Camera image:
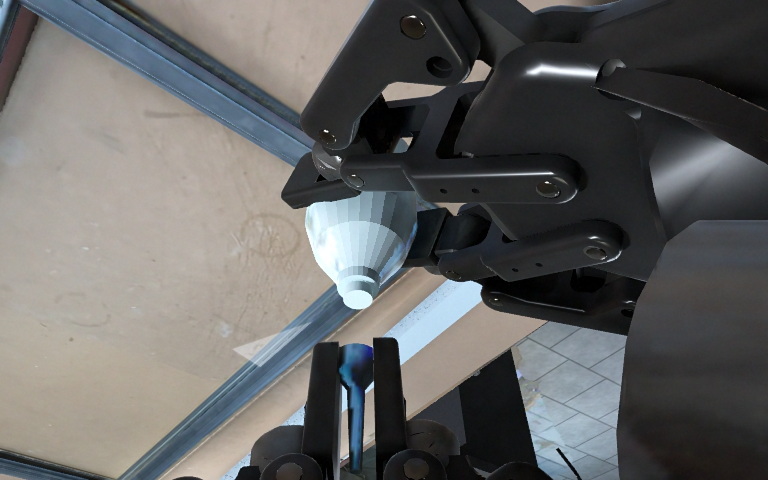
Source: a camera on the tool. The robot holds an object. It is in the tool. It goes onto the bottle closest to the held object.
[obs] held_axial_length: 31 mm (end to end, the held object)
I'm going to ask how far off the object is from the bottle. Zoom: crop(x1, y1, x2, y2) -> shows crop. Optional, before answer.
crop(220, 190, 510, 480)
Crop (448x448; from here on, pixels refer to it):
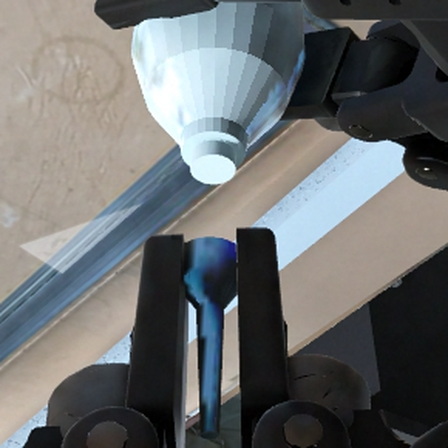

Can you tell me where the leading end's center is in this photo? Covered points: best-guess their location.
(210, 258)

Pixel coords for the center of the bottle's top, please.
(213, 169)

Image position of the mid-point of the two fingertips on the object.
(211, 274)

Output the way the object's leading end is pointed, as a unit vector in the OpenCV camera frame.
[-0.02, -0.70, 0.72]

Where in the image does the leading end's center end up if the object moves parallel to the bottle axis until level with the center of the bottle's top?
(211, 163)

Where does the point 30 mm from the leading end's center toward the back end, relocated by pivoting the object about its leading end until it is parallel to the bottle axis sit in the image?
(207, 423)

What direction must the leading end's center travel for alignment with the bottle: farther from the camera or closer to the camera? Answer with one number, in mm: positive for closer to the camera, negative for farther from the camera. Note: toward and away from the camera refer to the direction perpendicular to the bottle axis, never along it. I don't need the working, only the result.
-1.9

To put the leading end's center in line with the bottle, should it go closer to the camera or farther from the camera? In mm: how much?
farther, 1.9 mm
